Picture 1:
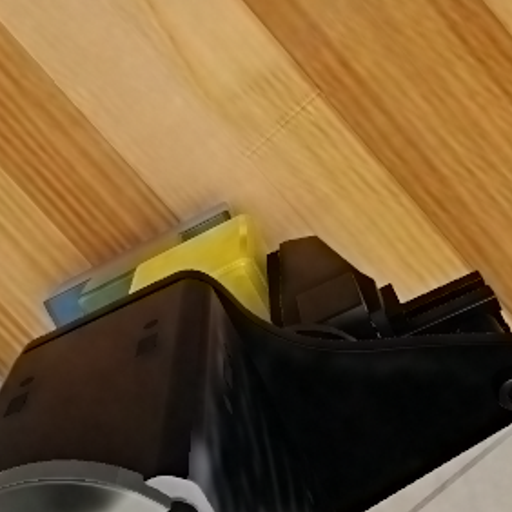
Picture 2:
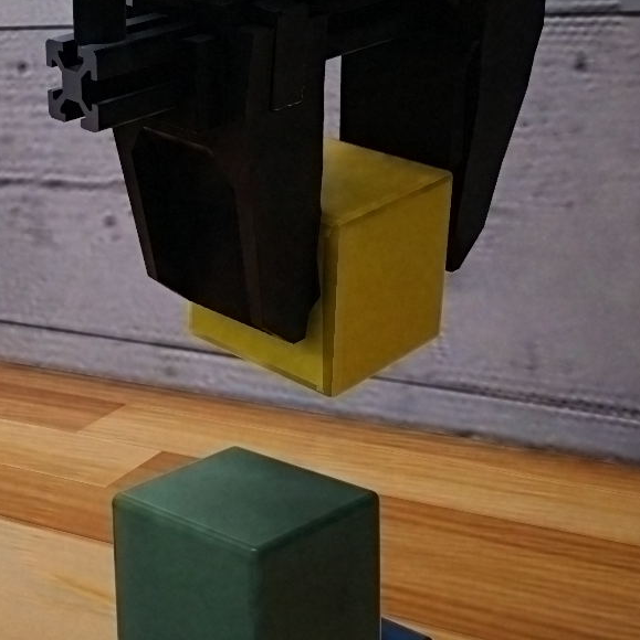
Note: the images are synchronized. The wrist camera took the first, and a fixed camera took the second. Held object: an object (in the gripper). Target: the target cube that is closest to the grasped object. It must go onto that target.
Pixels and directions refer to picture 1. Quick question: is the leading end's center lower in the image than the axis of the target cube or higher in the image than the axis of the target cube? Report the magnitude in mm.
Higher, 12.4 mm
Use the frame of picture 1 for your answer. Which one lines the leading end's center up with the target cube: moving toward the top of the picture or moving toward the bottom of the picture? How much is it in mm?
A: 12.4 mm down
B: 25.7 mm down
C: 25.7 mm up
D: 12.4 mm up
A
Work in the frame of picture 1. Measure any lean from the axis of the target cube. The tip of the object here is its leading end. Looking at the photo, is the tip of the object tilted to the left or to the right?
To the right.
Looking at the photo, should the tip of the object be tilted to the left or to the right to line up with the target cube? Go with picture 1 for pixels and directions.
To the left.
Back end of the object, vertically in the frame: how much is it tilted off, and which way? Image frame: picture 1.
12°, down
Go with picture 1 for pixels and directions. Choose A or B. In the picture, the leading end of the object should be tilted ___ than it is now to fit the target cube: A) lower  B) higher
A
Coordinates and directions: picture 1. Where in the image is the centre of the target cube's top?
(152, 325)
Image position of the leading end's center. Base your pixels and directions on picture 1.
(221, 292)
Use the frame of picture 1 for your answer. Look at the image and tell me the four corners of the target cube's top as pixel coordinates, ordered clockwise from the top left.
(73, 299), (175, 247), (230, 350), (130, 402)
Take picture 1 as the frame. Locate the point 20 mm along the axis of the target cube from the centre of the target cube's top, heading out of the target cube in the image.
(147, 346)
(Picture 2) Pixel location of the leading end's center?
(312, 336)
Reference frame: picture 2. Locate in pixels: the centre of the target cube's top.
(243, 491)
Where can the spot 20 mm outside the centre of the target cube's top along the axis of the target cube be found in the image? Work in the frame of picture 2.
(240, 366)
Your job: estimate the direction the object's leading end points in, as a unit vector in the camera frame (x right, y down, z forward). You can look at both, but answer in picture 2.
[0.04, 0.92, 0.39]
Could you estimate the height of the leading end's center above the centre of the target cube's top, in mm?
19.2 mm
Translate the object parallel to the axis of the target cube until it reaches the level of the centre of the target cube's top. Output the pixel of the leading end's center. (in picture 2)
(314, 448)
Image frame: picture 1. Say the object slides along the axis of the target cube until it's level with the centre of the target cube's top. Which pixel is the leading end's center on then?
(219, 277)
